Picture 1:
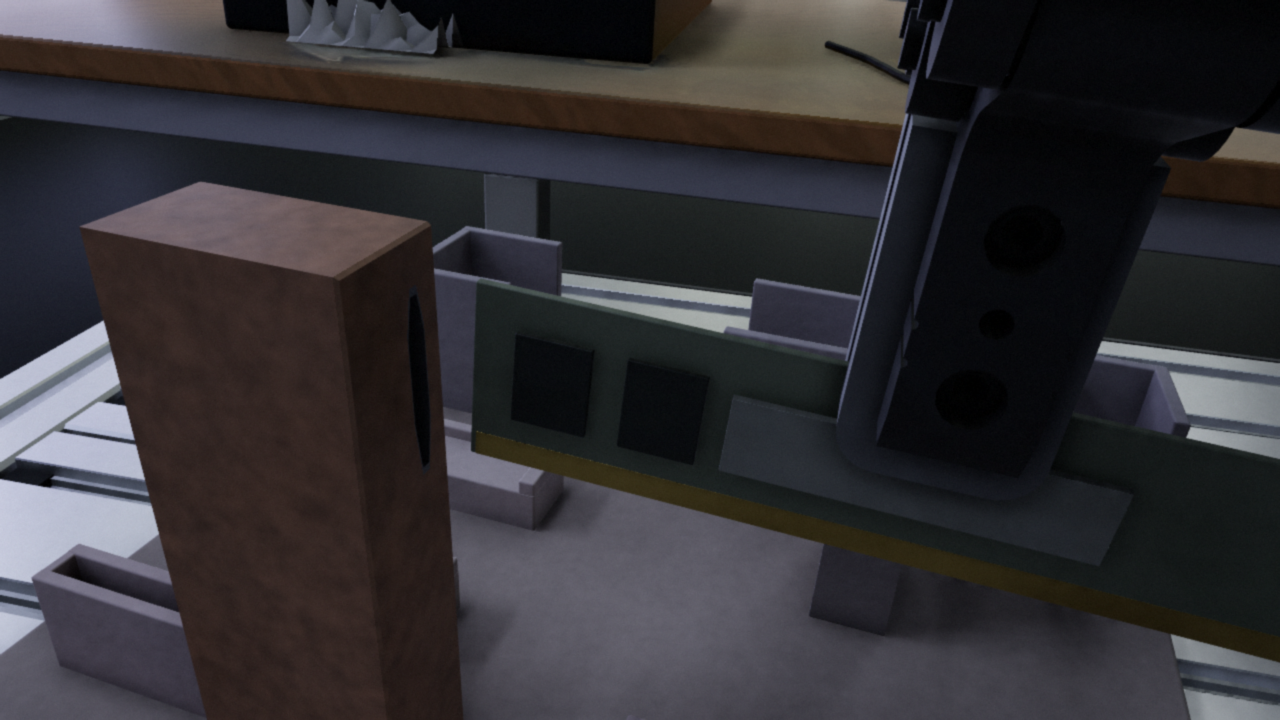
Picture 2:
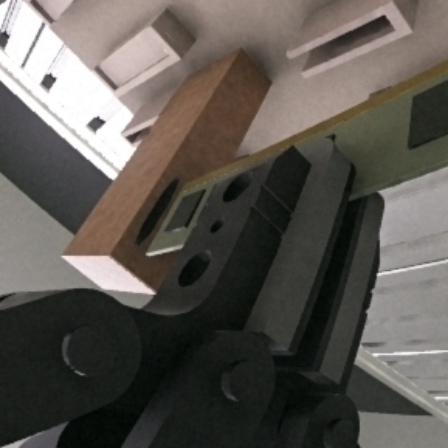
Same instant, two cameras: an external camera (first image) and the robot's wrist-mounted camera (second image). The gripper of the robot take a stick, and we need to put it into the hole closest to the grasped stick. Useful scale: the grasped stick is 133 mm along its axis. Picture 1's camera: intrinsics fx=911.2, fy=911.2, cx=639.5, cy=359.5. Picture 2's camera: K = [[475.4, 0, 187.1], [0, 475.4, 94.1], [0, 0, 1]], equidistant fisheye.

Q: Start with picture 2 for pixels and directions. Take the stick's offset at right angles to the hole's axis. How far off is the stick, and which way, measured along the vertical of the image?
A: 3.0 mm toward the bottom

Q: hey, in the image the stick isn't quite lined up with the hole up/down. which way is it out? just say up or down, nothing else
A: down

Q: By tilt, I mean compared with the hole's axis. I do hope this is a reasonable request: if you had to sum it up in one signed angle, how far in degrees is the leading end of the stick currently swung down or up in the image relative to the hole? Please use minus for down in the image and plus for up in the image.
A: -6.2°

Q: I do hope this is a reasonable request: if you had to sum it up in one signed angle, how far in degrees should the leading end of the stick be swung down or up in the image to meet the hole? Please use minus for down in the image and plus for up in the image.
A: +6.2°

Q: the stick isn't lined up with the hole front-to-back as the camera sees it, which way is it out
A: forward, toward the camera
